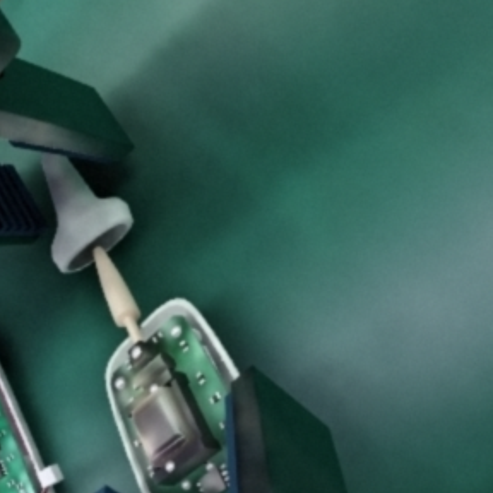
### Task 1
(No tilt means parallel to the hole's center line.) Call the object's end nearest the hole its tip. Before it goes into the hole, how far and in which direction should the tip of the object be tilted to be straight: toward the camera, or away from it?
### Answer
17.8° toward the camera
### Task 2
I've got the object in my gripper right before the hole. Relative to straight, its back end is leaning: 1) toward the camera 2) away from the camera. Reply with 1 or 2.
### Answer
1
